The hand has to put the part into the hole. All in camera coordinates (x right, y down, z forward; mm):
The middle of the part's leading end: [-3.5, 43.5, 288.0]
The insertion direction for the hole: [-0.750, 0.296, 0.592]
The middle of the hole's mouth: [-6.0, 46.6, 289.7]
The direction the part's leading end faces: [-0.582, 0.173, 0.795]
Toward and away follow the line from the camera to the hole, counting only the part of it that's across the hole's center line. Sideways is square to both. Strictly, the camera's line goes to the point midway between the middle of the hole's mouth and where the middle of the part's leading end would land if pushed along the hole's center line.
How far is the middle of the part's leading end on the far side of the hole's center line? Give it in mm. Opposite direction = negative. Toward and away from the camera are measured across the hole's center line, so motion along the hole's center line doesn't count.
0.3
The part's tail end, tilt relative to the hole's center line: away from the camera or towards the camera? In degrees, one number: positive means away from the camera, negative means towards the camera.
-15.7
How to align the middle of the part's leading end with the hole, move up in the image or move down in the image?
down
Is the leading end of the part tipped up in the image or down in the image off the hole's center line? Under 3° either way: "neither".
up
